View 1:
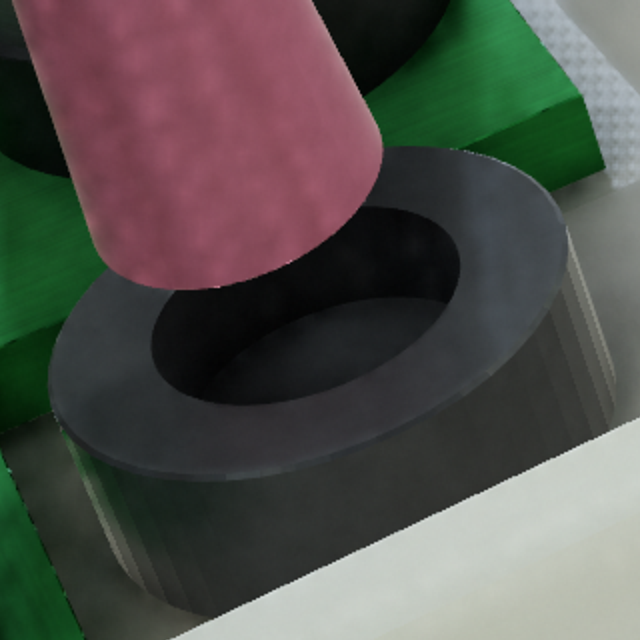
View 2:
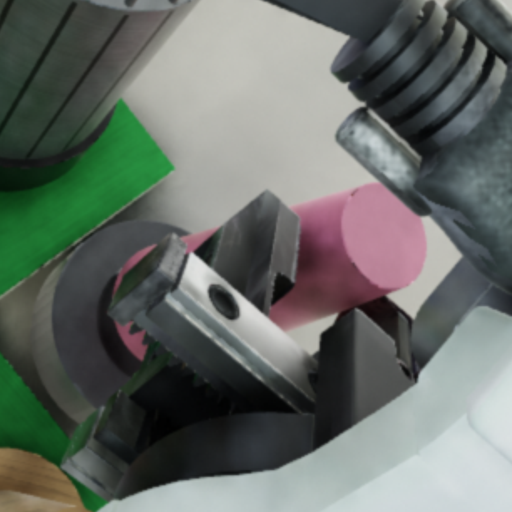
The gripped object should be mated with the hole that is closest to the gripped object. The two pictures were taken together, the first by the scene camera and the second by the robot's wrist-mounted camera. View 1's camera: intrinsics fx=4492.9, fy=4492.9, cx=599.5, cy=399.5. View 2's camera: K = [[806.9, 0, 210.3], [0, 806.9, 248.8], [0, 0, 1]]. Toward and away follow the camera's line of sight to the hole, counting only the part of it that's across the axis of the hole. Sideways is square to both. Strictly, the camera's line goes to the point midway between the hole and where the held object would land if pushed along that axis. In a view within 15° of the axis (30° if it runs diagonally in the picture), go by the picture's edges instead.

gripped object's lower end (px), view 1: [236, 187]
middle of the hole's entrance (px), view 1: [305, 303]
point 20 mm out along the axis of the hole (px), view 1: [260, 187]
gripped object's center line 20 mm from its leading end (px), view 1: [188, 75]
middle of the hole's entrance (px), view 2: [157, 321]
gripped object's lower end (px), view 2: [171, 306]
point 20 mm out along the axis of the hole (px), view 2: [182, 308]
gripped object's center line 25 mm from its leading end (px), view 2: [209, 294]
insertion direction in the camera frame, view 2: [-0.46, 0.30, 0.84]
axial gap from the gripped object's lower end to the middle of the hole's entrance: 19.9 mm
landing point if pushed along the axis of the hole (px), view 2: [147, 320]
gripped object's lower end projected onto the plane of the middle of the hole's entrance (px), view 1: [281, 302]
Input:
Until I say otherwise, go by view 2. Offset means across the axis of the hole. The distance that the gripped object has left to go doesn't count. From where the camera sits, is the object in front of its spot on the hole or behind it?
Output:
in front
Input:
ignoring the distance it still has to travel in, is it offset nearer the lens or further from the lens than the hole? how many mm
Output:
nearer the lens, 3.3 mm
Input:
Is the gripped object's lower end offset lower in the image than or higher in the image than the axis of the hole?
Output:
higher
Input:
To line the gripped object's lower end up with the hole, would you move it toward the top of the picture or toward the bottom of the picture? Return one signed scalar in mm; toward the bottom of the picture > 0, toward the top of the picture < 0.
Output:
2.2
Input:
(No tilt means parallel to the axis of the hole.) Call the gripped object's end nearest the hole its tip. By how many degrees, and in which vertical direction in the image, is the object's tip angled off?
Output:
5° up
